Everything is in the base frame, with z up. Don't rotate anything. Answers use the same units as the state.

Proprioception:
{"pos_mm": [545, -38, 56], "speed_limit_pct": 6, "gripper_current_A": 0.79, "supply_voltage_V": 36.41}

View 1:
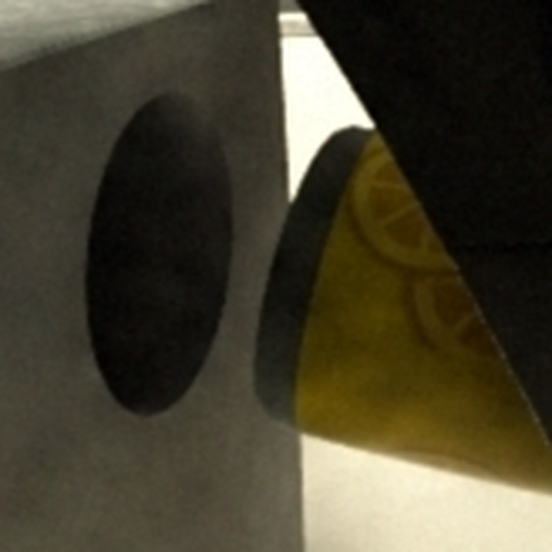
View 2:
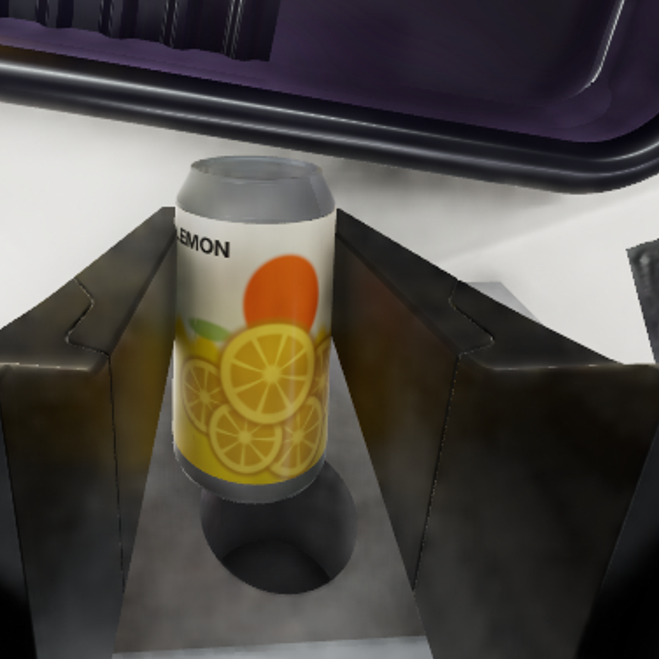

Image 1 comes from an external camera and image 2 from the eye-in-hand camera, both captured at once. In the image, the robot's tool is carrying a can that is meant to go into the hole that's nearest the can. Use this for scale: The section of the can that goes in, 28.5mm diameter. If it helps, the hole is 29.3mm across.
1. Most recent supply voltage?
36.41 V

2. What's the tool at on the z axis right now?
56 mm
